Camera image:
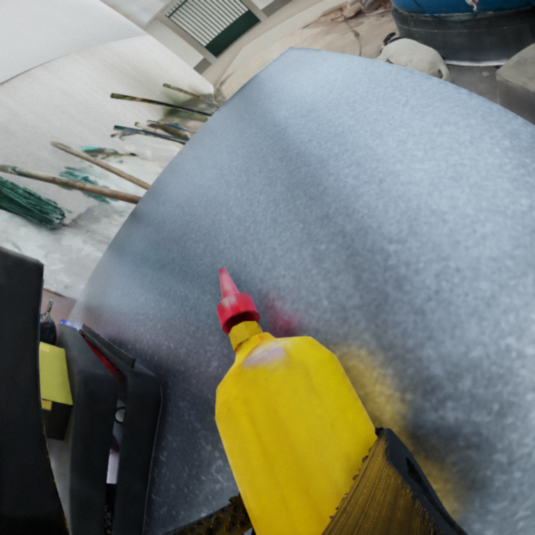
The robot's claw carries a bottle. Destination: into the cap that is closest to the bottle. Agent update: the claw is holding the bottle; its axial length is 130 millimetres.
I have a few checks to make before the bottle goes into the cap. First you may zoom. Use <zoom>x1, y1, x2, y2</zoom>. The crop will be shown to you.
<zoom>180, 280, 330, 430</zoom>
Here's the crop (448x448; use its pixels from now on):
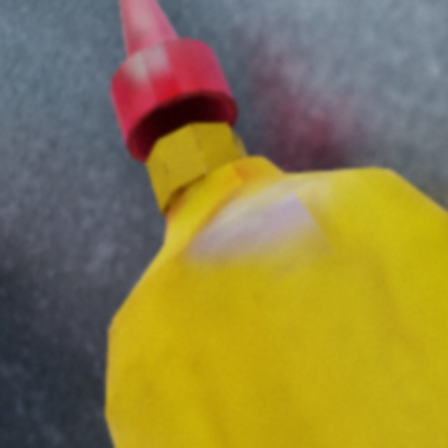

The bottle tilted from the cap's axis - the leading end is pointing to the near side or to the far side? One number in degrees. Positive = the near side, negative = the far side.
-1.5

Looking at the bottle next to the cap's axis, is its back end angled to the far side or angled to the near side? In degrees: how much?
1.5 degrees to the near side

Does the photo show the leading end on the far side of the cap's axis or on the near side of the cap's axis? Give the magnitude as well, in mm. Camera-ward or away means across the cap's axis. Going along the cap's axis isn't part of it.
2.0 mm to the near side

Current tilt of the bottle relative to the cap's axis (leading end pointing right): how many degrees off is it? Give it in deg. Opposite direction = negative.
+0.8

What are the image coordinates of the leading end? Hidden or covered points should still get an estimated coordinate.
(193, 151)

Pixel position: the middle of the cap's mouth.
(182, 128)

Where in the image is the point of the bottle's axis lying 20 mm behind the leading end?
(233, 262)

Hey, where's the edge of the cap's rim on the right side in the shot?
(231, 110)

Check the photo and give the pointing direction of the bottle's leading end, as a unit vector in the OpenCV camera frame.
[-0.33, -0.66, 0.68]

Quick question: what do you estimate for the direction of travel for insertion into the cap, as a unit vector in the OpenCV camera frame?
[-0.34, -0.67, 0.66]

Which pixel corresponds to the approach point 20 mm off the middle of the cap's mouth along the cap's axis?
(221, 234)
